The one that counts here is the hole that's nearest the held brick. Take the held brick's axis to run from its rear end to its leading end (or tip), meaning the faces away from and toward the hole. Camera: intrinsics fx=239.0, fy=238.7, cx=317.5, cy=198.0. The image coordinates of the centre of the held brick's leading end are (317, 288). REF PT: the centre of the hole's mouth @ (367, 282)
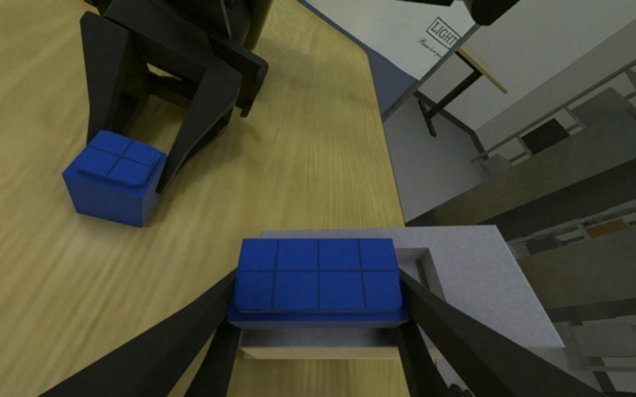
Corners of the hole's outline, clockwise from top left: (299, 250), (428, 247), (453, 323), (295, 324)
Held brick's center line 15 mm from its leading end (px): (318, 278)
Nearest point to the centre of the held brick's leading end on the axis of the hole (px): (369, 276)
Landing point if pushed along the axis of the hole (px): (318, 294)
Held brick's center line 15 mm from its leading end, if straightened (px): (315, 275)
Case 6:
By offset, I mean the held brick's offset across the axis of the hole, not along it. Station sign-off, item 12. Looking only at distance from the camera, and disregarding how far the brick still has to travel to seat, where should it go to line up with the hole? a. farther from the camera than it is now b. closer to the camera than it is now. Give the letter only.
a
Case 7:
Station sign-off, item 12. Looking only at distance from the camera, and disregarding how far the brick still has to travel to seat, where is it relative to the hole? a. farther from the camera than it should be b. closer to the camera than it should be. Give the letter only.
b
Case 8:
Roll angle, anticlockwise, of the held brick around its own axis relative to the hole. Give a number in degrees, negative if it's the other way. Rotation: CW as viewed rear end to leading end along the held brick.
1
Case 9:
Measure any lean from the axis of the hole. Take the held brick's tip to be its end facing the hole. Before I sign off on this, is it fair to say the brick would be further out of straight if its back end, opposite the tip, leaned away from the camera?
No
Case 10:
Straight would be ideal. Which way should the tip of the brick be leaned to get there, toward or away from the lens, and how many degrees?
Toward the lens, 5°
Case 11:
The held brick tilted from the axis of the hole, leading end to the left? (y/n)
Yes
